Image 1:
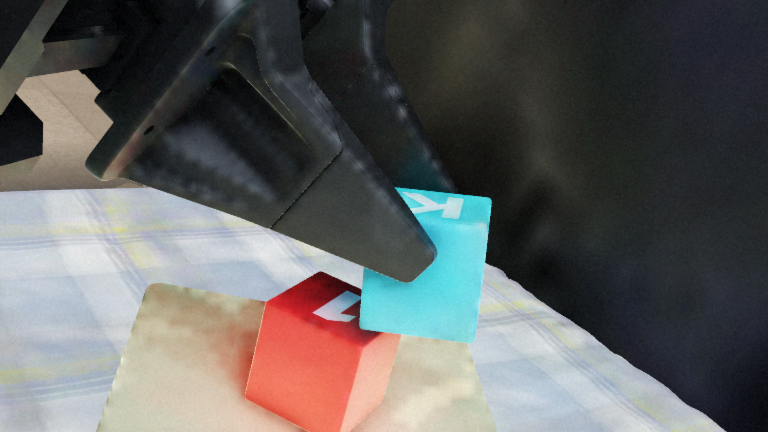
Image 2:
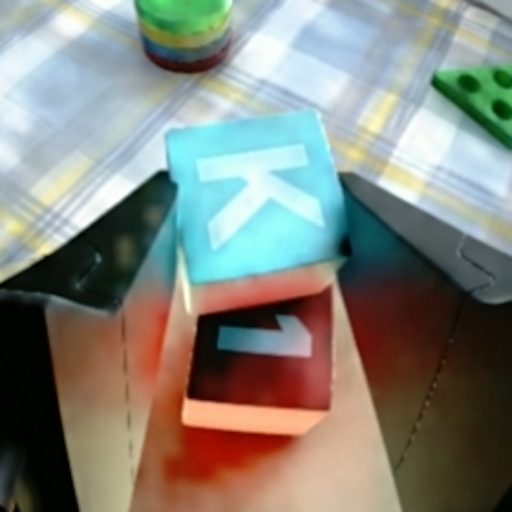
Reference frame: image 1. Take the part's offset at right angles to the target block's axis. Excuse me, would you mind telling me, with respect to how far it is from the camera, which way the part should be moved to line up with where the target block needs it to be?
Farther from the camera
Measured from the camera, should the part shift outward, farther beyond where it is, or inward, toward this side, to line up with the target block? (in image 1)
Outward
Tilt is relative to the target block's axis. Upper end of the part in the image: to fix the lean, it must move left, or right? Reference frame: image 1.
right
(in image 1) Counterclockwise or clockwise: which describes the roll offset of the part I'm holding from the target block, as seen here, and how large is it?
Counterclockwise, 16°.
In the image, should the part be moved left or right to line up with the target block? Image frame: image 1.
Left
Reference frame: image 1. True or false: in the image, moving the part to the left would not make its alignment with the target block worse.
True
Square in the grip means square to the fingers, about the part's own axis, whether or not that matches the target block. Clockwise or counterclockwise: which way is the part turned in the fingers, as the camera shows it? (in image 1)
counterclockwise
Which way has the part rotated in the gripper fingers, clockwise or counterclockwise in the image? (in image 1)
Counterclockwise
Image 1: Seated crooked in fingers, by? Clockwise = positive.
-10°
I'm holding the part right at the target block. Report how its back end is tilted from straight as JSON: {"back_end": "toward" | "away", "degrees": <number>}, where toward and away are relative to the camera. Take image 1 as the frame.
{"back_end": "away", "degrees": 3}
